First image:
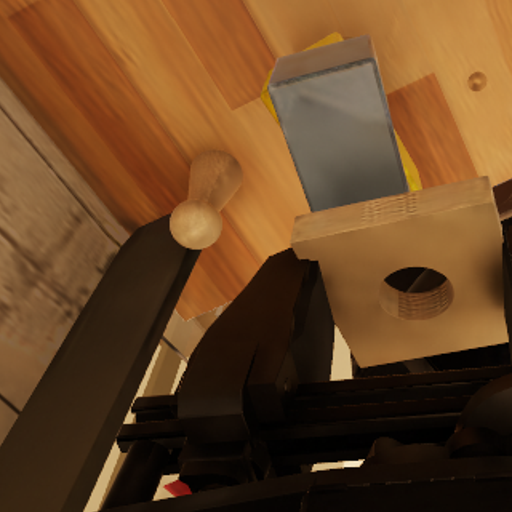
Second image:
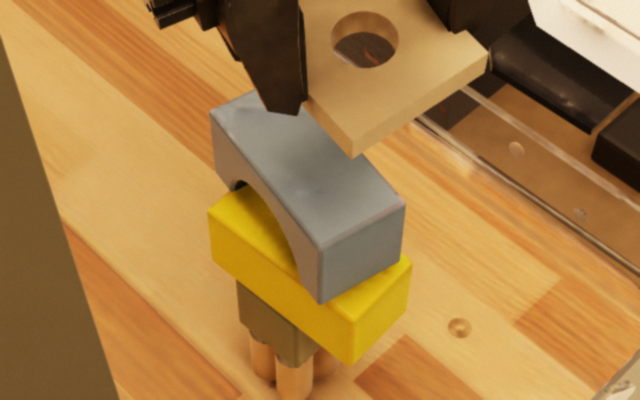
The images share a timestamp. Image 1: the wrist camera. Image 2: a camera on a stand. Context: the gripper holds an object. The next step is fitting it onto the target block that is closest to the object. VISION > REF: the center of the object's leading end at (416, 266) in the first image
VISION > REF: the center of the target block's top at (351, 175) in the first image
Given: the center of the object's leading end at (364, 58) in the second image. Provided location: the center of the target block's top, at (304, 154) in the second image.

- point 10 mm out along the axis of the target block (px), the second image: (304, 131)
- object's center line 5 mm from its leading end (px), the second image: (365, 47)
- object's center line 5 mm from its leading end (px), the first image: (417, 281)
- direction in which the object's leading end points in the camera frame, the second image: [0.01, 0.44, 0.90]
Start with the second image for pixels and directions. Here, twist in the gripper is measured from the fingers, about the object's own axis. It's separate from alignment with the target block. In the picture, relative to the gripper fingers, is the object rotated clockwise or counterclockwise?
It's rotated counterclockwise.
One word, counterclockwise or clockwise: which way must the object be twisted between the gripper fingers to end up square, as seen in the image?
clockwise
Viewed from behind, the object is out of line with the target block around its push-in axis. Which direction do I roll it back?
Clockwise
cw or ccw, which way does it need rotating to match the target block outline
cw
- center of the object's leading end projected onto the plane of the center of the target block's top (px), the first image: (402, 193)
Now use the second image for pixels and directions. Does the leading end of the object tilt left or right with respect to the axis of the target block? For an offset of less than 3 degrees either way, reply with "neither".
neither
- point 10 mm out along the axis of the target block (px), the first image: (352, 191)
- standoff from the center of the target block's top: 39 mm
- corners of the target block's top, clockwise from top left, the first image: (264, 85), (376, 56), (424, 251), (331, 274)
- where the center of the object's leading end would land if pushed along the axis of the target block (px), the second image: (359, 156)
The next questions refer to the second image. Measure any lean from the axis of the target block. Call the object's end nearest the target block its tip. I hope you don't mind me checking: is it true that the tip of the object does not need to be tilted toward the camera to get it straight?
No
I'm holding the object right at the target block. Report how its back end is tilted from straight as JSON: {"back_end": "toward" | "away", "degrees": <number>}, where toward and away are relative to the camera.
{"back_end": "toward", "degrees": 11}
